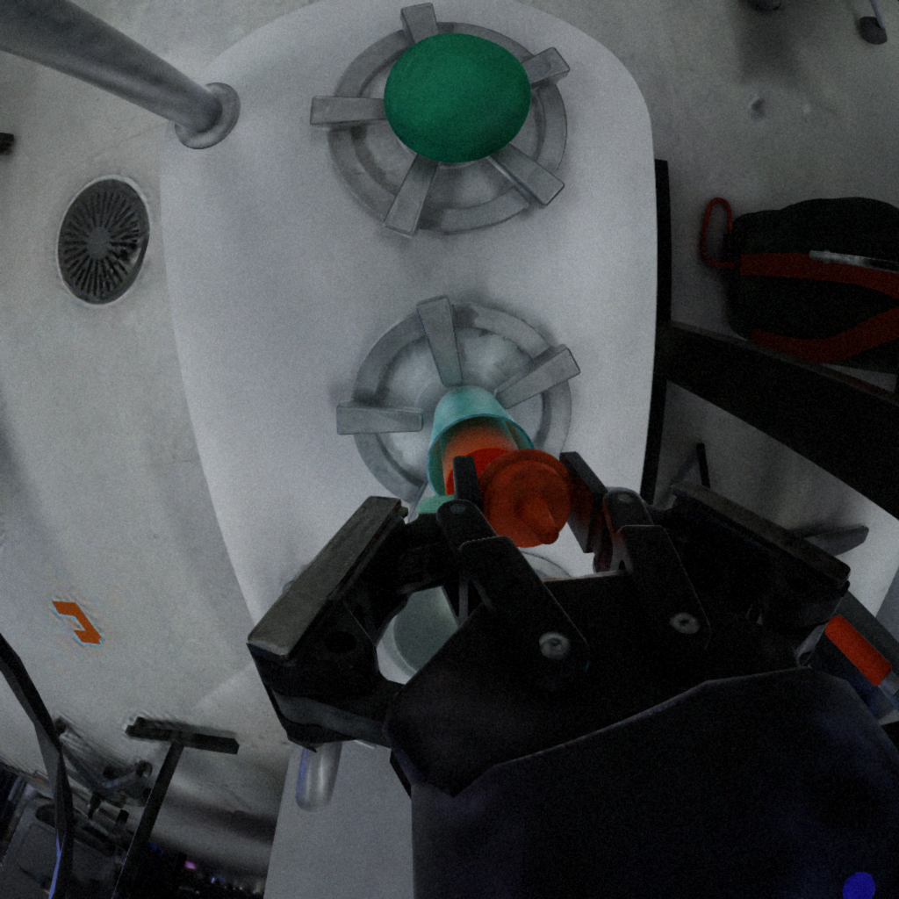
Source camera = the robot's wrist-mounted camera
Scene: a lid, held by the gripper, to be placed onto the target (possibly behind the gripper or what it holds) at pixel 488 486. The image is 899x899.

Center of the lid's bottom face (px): (522, 497)
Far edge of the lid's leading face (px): (536, 540)
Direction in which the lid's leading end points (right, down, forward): [-0.11, -0.26, 0.96]
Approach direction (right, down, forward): [-0.05, -0.38, 0.92]
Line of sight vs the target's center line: 28 degrees
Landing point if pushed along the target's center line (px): (509, 465)
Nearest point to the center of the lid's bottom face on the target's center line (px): (498, 522)
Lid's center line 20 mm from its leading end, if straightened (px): (535, 528)
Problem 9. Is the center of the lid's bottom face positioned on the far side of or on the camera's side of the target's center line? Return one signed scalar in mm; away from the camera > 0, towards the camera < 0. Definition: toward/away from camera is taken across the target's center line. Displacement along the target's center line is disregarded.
-6.2
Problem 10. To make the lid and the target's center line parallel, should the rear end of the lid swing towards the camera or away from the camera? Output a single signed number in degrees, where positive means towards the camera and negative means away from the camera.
-6
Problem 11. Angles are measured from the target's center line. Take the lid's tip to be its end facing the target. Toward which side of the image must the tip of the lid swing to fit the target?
Right
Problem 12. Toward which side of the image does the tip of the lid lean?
Left
